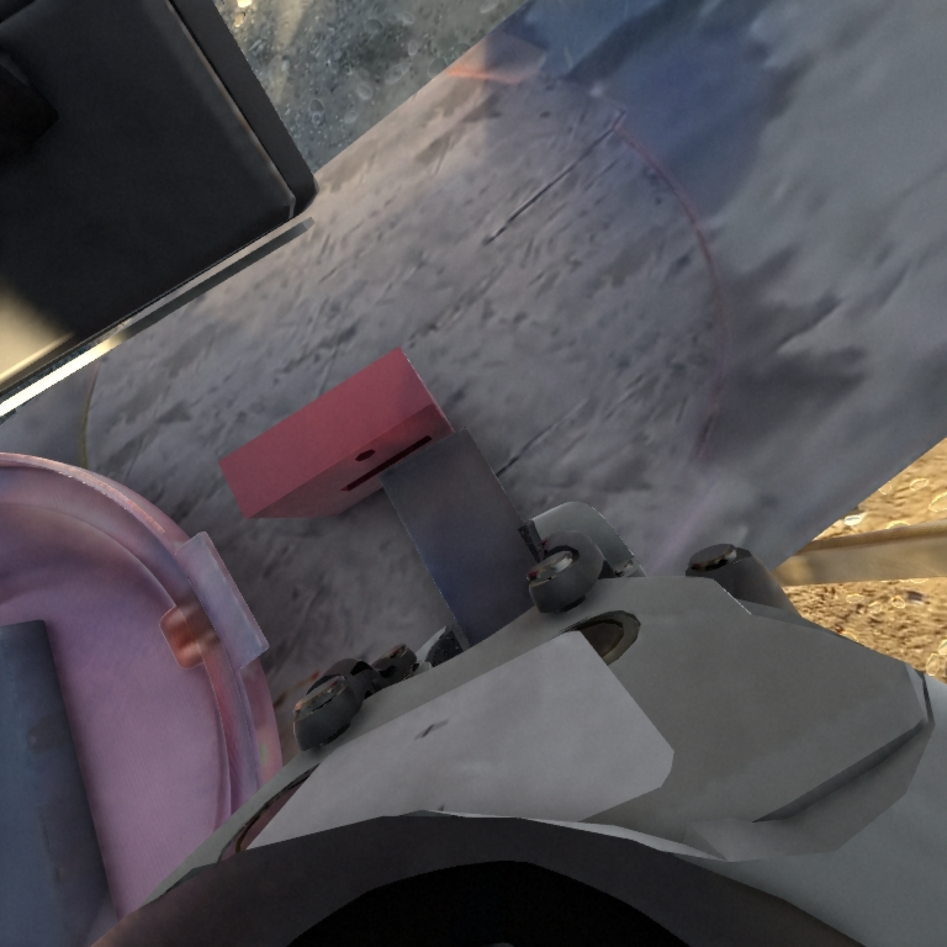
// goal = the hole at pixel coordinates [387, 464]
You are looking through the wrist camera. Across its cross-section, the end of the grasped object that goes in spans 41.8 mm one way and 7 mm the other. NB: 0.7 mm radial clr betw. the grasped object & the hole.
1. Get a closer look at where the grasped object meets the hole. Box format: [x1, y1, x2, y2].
[240, 380, 560, 700]
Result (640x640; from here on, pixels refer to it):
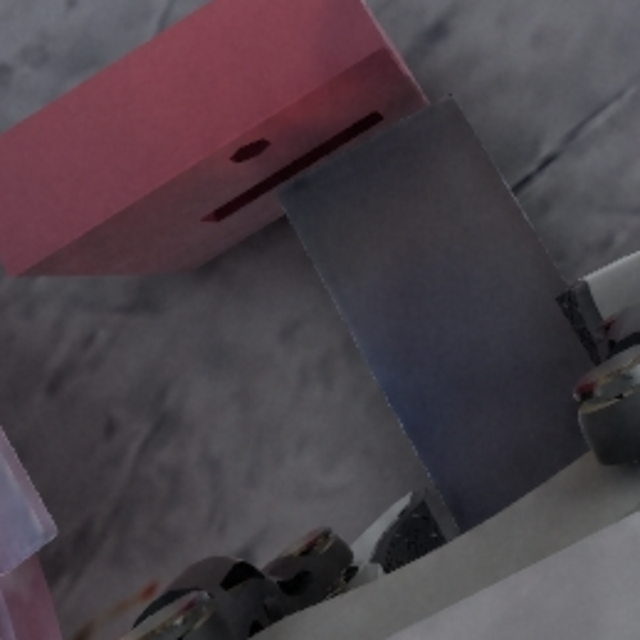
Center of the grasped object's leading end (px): (363, 141)
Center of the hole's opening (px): (293, 168)
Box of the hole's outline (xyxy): [198, 109, 385, 223]
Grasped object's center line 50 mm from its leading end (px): (484, 354)
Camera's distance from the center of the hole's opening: 14.8 cm
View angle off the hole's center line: 73°
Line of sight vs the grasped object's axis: 74°
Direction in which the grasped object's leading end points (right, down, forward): [-0.50, -0.85, 0.14]
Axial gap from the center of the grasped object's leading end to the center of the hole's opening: 3.1 mm
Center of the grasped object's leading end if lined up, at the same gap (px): (301, 181)
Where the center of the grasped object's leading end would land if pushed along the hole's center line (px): (356, 129)
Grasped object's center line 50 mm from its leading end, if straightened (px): (488, 352)
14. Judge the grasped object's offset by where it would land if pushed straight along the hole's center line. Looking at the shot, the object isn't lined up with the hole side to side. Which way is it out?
Right
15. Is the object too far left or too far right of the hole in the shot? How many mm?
Right, 15.3 mm
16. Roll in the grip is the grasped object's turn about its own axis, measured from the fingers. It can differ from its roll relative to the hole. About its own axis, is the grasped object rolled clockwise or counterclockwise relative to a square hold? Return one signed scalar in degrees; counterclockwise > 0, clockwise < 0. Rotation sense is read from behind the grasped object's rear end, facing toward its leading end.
-3
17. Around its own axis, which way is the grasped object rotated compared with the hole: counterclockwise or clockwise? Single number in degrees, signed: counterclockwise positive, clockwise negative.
-2
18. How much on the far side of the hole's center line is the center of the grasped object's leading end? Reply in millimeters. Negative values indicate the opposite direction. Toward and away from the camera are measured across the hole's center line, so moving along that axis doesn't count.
-3.1
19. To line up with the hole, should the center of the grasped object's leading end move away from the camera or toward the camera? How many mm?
Away, 3.1 mm
